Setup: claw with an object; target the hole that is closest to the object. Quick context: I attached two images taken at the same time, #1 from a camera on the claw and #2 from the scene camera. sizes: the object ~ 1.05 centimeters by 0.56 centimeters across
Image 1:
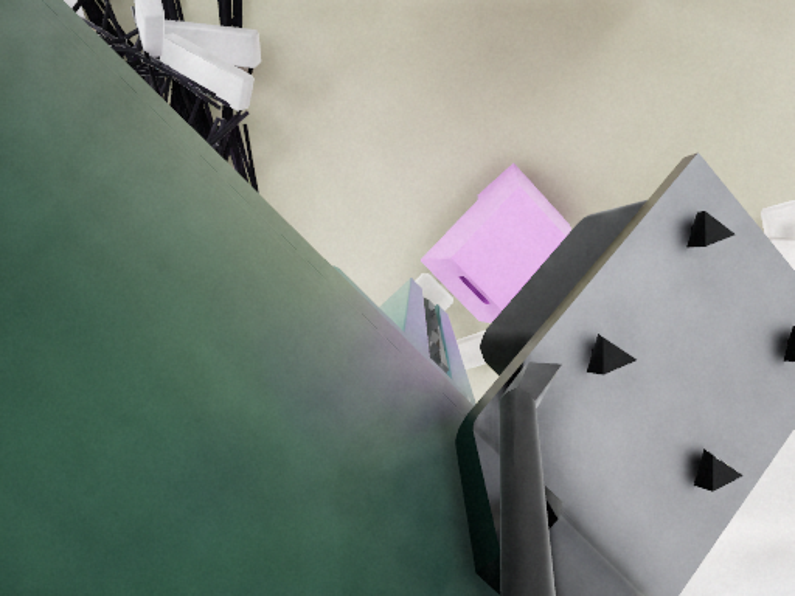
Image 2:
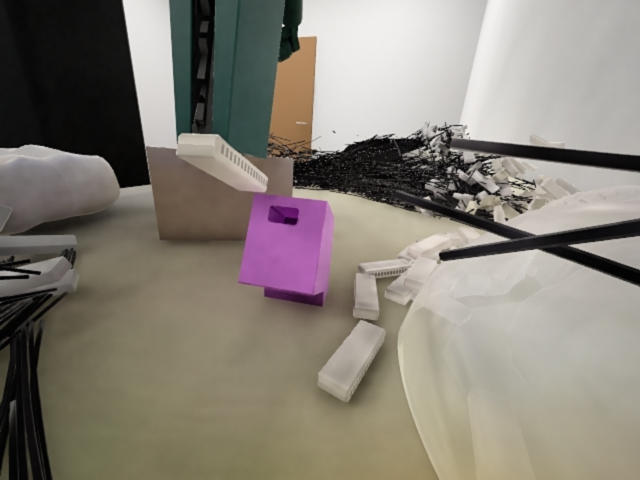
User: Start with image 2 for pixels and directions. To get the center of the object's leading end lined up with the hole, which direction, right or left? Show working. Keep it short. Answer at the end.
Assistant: Leading end at [253, 183], hole at [283, 215]
Gap along the axis ≈ 7.7 mm
Pushed straight in, it lands at [261, 190]
Its miss has a component of 22.4 px left
Scale that way ≈ 2.64 px/mm
Offset = 22.4 / 2.64 = 8.5 mm
Answer: right
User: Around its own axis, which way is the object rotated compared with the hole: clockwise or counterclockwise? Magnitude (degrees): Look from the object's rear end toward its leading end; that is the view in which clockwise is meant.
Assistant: counterclockwise, 2°
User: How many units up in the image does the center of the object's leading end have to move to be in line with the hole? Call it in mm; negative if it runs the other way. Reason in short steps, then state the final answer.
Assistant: Leading end at [253, 183], hole at [283, 215]
Gap along the axis ≈ 7.7 mm
Pushed straight in, it lands at [261, 190]
Its miss has a component of 25.1 px up in the image
Scale that way ≈ 2.66 px/mm
Offset = 25.1 / 2.66 = 9.4 mm
Answer: -9.4
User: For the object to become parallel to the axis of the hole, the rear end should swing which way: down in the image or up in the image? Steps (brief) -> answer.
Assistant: Leading end at [253, 183]
30 mm back along its center line: [202, 148]
If it were straight, that would be at [202, 139]
The difference has a component of 9.0 px down in the image
At about 4.08 px/mm, that's 9.0 / 4.08 = 2.2 mm
Its rear end leans asin(2.2 / 30) = 4° that way, so its leading end points up in the image
Answer: up
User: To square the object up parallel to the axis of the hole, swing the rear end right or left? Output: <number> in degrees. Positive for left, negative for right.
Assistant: 0
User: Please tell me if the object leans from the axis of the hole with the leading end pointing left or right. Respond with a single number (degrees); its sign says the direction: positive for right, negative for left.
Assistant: 0
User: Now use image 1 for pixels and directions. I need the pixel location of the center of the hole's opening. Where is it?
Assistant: [474, 290]
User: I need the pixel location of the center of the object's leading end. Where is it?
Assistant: [439, 285]
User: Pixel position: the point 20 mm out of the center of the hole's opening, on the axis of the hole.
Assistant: [425, 342]
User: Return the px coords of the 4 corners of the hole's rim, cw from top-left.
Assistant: [457, 276], [464, 276], [491, 304], [484, 303]
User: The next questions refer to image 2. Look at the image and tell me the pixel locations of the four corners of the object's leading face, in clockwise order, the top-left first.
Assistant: [240, 174], [269, 176], [267, 193], [238, 190]
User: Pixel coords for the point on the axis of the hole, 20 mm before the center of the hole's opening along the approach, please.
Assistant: [263, 199]
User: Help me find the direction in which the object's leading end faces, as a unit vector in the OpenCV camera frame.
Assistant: [0.15, 0.06, 0.99]
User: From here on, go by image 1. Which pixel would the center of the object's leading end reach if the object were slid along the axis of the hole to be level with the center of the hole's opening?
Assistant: [459, 264]
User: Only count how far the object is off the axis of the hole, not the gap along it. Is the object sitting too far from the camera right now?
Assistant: No
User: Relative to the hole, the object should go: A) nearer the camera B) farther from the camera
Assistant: B
